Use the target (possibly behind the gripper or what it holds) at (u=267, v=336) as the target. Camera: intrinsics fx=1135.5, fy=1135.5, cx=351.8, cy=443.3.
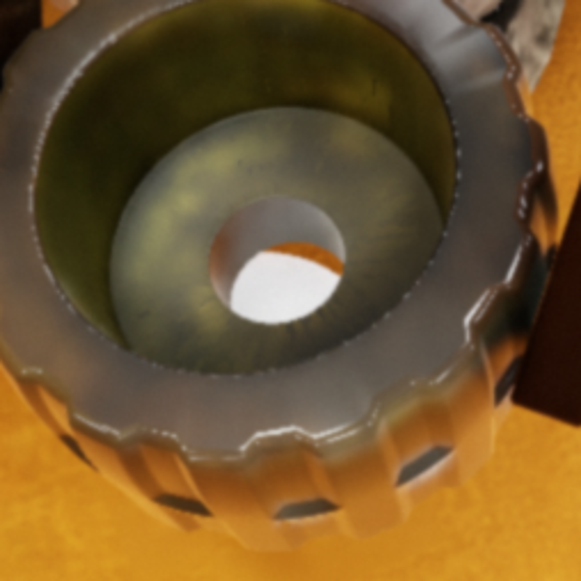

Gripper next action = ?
Tilt the grasped ring's back end 11.1° right, pivoting on its leading end. Move the grasped ring 3.0 mm left and 1.5 mm to the near side. Then push it straight on.
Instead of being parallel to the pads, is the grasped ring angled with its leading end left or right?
right
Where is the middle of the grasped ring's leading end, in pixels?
(293, 302)
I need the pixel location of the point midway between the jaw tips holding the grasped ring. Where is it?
(237, 279)
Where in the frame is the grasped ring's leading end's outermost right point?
(551, 302)
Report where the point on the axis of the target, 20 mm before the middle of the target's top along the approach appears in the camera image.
(269, 268)
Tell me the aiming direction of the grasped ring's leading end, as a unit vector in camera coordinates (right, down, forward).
[0.11, 0.28, 0.96]
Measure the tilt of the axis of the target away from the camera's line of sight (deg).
21.9
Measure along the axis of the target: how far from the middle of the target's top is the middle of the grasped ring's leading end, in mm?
7.9 mm
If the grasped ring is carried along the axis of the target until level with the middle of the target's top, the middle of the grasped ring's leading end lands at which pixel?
(291, 327)
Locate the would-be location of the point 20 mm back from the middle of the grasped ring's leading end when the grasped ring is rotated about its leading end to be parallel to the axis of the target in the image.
(300, 225)
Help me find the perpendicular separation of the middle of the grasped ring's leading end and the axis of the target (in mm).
3.4
